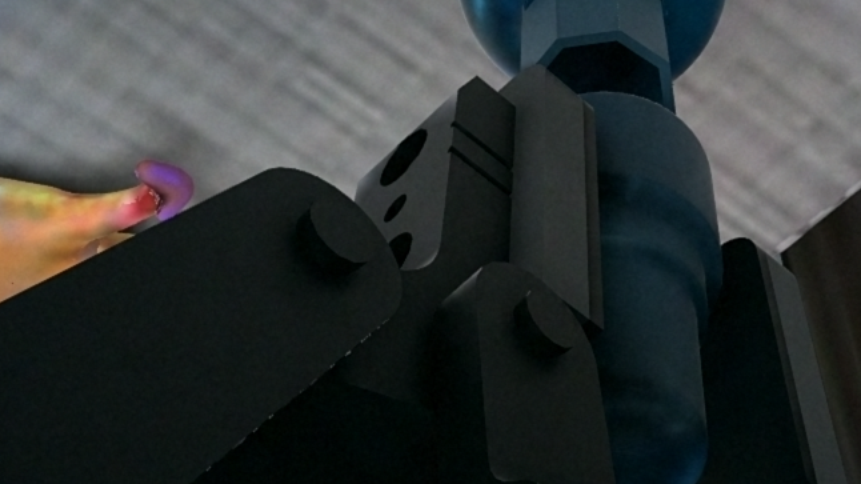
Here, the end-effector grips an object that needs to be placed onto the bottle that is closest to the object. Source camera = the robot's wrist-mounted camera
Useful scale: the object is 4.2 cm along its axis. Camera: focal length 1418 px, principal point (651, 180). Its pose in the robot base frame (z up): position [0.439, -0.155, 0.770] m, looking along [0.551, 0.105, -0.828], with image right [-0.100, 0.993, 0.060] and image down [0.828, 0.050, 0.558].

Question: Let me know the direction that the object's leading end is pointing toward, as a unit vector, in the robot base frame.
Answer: [-0.03, 0.01, -1.00]
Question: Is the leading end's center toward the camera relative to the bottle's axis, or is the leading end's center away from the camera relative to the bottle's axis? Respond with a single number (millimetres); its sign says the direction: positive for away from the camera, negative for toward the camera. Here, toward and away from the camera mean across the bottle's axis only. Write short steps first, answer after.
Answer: Leading end at (604, 184), bottle at (599, 99)
Gap along the axis ≈ 15.9 mm
Pushed straight on, it lands at (599, 109)
Its miss has a component of 10.9 px away from the camera
Scale that way ≈ 7.23 px/mm
Offset = 10.9 / 7.23 = 1.5 mm
Answer: 1.5
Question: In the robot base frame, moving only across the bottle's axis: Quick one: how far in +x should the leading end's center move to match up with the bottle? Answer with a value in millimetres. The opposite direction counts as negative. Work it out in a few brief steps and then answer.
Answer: Move right ≈ 0.0 mm, along [-0.13, 0.99, 0.00]
Move away from the camera ≈ -1.5 mm, along [0.99, 0.13, 0.00]
x: 0.0 × -0.13 + -1.5 × 0.99 = -1.5 mm
Answer: -1.5
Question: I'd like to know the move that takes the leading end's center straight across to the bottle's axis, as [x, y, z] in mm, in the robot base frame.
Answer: [-1.5, -0.2, 0.0]
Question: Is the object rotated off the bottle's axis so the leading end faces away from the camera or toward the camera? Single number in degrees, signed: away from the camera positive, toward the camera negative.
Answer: -2
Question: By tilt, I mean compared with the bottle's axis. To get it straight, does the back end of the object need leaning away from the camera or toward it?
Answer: Toward the camera
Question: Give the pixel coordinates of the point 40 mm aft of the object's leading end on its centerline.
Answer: (614, 453)
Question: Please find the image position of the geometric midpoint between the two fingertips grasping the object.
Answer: (602, 261)
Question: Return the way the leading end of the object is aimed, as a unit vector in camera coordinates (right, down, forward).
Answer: [-0.05, -0.58, 0.81]
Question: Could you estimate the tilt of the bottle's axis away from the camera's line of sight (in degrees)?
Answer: 31°
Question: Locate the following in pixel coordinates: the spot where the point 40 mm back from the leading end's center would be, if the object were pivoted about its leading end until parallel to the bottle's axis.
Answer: (618, 443)
